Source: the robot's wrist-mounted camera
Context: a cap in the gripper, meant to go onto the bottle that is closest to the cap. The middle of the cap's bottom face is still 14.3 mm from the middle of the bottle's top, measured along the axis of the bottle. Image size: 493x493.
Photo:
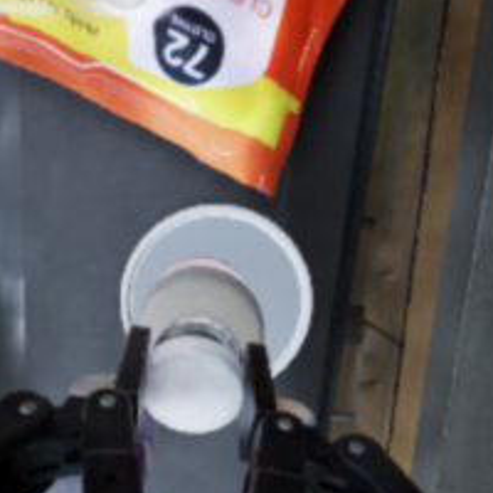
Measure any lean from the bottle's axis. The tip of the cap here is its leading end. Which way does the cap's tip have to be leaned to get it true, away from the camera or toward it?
Away
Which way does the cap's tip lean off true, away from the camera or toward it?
Toward
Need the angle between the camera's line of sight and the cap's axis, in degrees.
41
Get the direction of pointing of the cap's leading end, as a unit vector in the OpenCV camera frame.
[0.05, -0.64, 0.77]
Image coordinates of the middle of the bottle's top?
(196, 367)
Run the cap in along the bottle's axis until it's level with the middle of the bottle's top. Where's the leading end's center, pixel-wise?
(195, 366)
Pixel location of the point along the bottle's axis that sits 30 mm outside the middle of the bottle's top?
(193, 394)
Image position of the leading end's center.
(193, 378)
